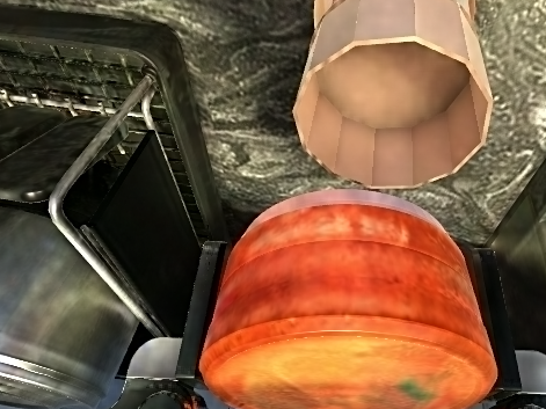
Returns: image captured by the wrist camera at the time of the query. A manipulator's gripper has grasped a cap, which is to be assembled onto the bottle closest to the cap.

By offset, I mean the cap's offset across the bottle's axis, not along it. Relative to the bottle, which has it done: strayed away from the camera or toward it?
away

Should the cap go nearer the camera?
Yes

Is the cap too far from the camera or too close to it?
Too far from the camera, by 23.2 mm.

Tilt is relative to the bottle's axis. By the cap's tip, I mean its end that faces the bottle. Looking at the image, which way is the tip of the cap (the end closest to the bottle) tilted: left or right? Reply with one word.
left

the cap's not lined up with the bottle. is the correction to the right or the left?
to the right

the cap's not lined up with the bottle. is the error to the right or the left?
to the left

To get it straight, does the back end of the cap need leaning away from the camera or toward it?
Away from the camera

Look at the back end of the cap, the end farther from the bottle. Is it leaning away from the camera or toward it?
Toward it
